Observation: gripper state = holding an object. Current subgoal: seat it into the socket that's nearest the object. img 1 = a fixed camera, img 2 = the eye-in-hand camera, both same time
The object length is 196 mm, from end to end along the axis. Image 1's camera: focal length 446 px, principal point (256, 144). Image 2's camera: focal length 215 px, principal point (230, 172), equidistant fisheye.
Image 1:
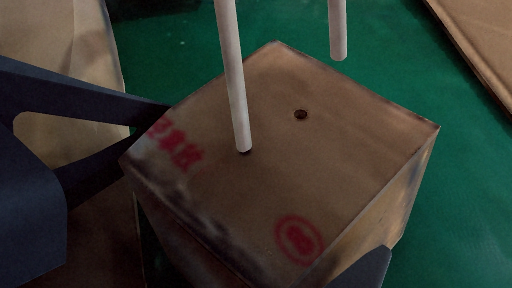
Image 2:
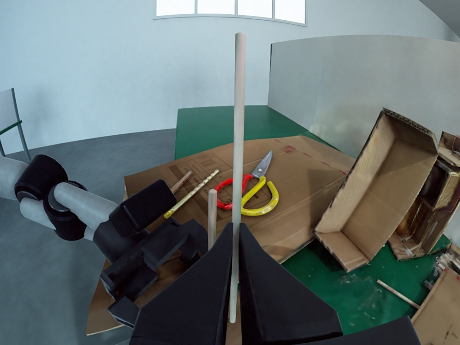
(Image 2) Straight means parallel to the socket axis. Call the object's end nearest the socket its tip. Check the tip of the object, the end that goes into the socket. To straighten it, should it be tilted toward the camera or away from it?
Away from it
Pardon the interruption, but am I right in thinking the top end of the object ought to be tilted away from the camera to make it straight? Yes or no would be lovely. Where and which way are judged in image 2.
No
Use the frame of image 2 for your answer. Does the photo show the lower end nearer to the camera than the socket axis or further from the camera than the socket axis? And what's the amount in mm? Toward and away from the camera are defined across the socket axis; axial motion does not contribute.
nearer, 10 mm
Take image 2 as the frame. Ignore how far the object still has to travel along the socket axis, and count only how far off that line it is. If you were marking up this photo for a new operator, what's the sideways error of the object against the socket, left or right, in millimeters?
Right, 3 mm
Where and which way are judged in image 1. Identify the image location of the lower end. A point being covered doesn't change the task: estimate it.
(338, 57)
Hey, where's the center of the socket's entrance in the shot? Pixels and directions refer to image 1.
(300, 114)
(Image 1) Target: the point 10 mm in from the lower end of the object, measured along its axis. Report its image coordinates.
(337, 28)
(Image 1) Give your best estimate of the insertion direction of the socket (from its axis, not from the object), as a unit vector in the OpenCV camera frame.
[0.03, 0.65, 0.76]
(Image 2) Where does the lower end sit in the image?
(232, 321)
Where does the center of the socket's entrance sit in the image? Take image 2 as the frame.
(228, 320)
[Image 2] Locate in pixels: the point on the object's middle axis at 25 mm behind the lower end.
(233, 305)
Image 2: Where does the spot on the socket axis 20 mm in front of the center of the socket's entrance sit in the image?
(228, 312)
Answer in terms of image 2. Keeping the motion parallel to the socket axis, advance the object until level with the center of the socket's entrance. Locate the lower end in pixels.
(232, 329)
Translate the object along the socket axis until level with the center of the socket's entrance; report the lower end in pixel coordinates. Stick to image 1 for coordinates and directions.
(331, 111)
